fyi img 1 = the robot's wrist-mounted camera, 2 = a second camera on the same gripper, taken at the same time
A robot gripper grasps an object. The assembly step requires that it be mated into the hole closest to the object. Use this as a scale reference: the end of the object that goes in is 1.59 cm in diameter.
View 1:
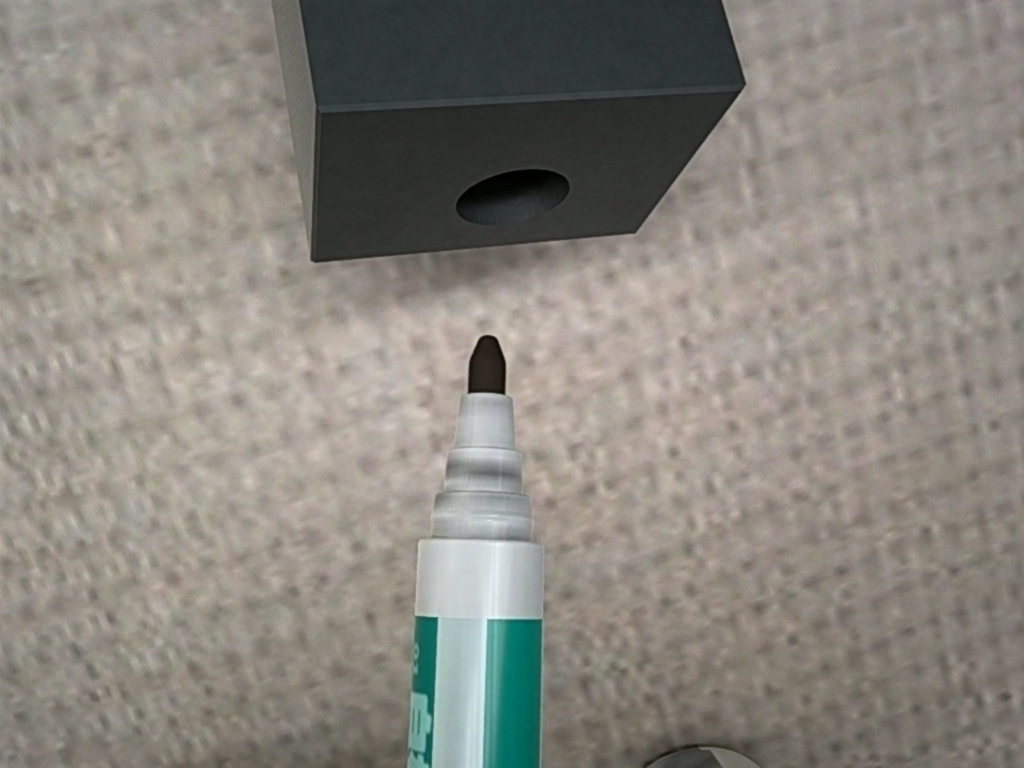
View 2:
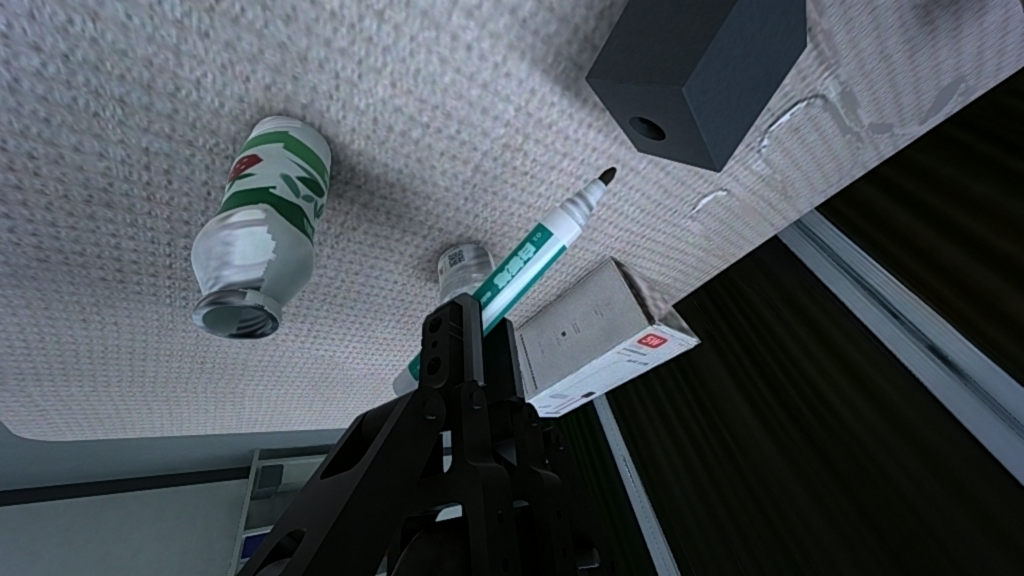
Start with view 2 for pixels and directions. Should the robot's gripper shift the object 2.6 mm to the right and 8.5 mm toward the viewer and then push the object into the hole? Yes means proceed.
No. That move goes the wrong way. Tilt the object's rear end 12° to the right and 6° away from the viewer, pivoting on its leading end. Shift the object 2.6 mm to the right and 8.5 mm away from the viewer. Then slide it straight in.
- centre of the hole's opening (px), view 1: (513, 198)
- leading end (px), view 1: (488, 336)
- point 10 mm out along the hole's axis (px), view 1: (526, 263)
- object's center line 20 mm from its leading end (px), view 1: (483, 488)
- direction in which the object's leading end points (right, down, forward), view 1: [0.03, -0.98, 0.21]
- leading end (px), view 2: (615, 168)
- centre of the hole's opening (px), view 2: (646, 129)
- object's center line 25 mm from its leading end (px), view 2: (571, 215)
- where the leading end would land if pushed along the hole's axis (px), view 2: (646, 118)
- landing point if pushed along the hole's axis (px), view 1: (459, 191)
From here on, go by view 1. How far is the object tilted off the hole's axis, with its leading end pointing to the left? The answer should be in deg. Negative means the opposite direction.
-13
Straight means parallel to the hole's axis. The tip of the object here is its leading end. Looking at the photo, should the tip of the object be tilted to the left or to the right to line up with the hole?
To the left.
